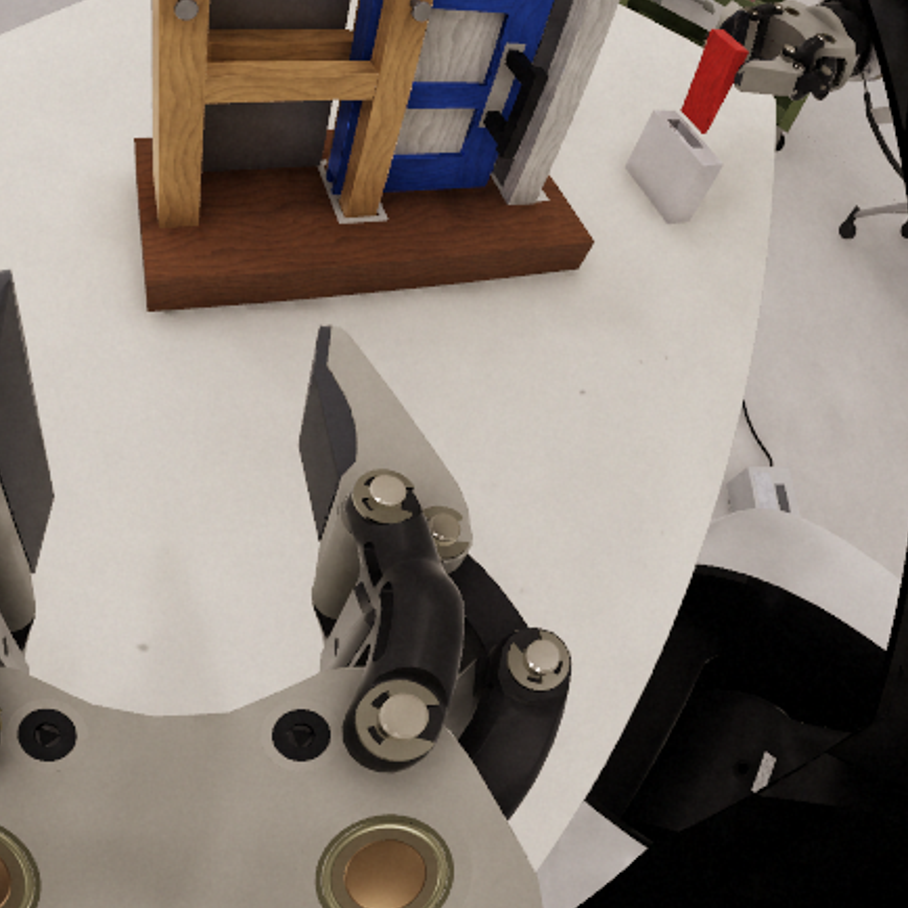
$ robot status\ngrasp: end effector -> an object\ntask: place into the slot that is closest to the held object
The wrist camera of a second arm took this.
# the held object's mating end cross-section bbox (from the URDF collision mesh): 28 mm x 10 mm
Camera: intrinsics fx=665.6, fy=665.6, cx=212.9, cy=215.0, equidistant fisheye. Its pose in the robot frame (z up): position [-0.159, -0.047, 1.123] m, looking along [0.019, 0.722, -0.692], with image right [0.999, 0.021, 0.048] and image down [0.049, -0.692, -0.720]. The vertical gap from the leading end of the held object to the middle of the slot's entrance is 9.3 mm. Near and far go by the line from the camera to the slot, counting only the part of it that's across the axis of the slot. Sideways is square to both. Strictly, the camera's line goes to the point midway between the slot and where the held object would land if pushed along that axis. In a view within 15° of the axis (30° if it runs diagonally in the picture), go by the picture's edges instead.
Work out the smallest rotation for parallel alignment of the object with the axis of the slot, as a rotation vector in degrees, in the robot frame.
[0, 2, 0]
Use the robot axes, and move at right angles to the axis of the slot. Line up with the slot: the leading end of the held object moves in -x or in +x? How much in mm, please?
2.6 mm -x
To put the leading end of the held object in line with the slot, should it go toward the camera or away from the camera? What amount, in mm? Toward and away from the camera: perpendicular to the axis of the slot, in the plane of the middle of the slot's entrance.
Can't tell exactly from this view: somewhere between 5.0 mm toward and 11.0 mm away. A closer look or another angle would help.
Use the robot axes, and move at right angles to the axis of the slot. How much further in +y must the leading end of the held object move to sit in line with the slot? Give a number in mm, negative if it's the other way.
-1.1
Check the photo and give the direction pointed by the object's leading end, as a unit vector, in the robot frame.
[0.03, -0.01, -1.00]
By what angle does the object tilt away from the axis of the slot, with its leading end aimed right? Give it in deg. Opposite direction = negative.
1
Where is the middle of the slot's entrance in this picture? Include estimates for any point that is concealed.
[685, 133]
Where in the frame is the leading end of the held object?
[692, 122]
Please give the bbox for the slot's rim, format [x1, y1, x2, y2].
[666, 119, 704, 148]
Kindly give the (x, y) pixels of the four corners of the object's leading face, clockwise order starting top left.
[679, 110], [684, 110], [706, 134], [701, 134]
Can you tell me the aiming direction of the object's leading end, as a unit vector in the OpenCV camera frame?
[-0.02, 0.73, 0.69]
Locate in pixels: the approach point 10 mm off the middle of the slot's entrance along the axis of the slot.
[691, 122]
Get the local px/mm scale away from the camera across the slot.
0.6
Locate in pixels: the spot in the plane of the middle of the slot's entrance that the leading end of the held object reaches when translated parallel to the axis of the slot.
[687, 132]
